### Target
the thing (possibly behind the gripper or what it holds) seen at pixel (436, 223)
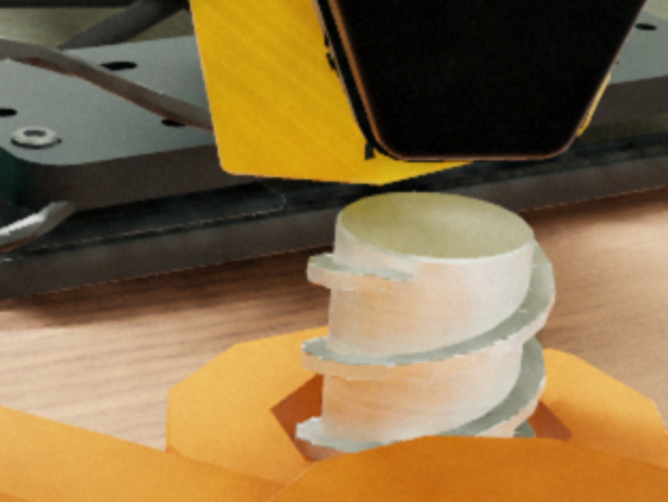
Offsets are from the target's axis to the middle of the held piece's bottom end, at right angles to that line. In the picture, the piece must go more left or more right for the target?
More right
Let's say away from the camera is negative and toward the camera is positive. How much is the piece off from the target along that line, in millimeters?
-7 mm
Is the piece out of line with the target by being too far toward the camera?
No
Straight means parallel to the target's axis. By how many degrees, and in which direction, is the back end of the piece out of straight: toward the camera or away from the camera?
3.8°, away from the camera
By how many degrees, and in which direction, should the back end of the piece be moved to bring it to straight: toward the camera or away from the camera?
3.8°, toward the camera
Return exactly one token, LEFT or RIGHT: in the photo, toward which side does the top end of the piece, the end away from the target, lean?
LEFT
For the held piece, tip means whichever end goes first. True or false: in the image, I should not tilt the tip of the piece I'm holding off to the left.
False
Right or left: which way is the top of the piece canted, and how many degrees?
Left, 13.7 degrees
